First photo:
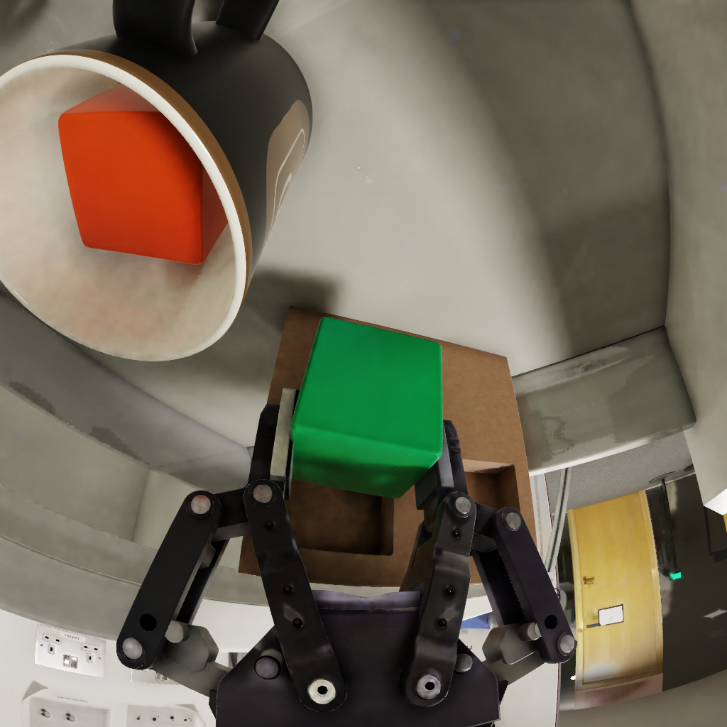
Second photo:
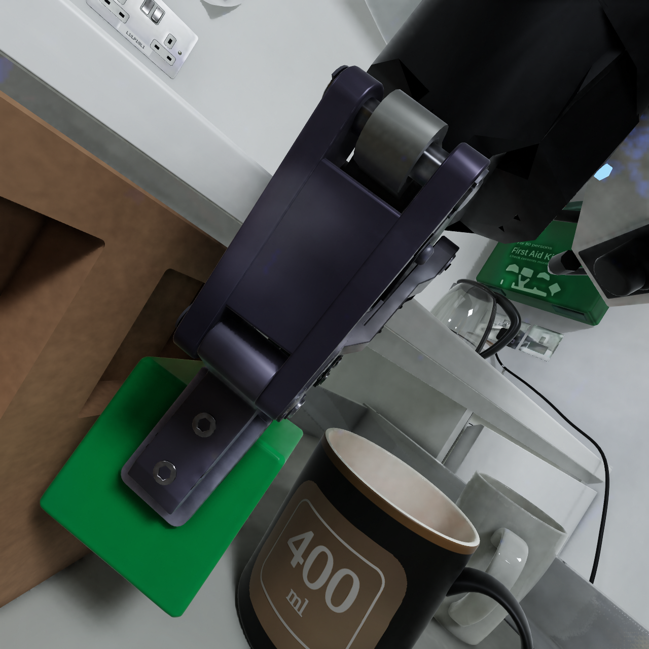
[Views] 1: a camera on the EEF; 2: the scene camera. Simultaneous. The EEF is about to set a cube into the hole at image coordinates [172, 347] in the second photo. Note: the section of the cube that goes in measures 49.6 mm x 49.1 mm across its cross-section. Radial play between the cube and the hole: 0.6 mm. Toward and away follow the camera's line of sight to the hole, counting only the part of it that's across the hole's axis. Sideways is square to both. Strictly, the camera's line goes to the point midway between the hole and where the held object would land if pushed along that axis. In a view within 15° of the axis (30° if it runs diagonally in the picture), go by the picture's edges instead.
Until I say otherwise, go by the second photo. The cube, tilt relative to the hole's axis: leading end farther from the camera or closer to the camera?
Closer
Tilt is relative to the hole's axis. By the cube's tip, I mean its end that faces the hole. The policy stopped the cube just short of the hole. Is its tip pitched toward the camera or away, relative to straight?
Its tip is pitched toward the camera.
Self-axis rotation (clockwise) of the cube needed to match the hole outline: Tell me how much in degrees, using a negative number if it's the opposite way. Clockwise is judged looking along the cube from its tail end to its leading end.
-5
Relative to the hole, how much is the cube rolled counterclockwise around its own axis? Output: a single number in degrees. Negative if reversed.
-5
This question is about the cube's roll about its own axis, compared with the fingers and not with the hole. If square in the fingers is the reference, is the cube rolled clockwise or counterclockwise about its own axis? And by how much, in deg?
7 deg clockwise
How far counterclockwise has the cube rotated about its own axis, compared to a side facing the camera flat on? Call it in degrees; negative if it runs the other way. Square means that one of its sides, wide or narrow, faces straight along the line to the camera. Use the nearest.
22
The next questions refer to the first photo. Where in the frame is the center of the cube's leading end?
x=353, y=440
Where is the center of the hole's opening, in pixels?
x=340, y=495
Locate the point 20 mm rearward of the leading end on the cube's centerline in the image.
x=360, y=419
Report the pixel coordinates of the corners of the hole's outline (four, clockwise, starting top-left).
x=290, y=433, x=394, y=450, x=393, y=555, x=275, y=544
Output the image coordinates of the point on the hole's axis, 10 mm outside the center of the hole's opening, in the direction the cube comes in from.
x=345, y=489
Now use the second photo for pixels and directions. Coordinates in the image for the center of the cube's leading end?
x=136, y=417
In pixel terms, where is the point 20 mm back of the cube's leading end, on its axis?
x=182, y=452
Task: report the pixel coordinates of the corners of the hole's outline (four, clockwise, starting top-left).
x=167, y=267, x=239, y=297, x=175, y=402, x=74, y=419
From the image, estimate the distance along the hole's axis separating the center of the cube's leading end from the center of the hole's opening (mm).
4
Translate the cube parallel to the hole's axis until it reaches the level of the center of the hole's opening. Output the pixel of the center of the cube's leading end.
x=127, y=410
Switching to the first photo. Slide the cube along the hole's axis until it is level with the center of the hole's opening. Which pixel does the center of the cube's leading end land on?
x=350, y=443
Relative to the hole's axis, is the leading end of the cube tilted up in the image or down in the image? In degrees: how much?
2 deg down
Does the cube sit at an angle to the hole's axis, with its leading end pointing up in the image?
No
